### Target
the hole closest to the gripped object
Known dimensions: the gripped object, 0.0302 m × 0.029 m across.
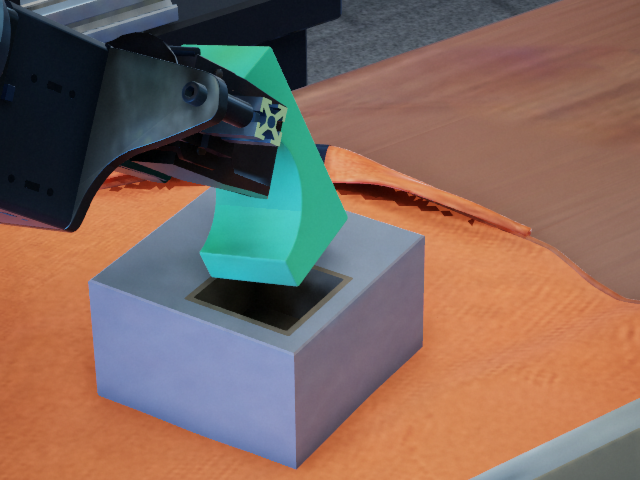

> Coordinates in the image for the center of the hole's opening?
x=269, y=288
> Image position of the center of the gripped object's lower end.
x=280, y=248
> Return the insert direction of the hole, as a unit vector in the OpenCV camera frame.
[0.01, 0.84, 0.54]
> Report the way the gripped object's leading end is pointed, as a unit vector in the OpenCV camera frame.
[0.35, 0.75, 0.56]
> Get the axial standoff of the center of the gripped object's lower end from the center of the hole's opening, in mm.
10.0 mm
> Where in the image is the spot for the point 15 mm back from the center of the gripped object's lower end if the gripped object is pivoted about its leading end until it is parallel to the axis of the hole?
x=279, y=202
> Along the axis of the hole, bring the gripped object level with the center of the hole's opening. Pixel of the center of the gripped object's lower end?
x=281, y=278
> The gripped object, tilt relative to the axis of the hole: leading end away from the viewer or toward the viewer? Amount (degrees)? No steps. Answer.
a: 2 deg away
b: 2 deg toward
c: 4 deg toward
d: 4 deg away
d
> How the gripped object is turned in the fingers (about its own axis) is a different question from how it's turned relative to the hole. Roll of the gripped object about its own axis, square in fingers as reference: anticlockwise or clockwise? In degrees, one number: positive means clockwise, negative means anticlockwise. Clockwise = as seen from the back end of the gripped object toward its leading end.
-1
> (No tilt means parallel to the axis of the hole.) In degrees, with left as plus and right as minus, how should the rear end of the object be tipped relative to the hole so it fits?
-20°
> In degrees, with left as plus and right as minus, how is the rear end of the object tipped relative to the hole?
+20°
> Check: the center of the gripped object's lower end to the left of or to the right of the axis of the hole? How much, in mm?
right, 3.4 mm
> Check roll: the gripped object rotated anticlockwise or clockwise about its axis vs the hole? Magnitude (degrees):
0 deg
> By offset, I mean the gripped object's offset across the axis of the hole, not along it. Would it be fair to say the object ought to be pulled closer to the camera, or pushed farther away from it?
pulled
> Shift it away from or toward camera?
Toward
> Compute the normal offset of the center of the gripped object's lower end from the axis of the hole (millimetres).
5.9 mm
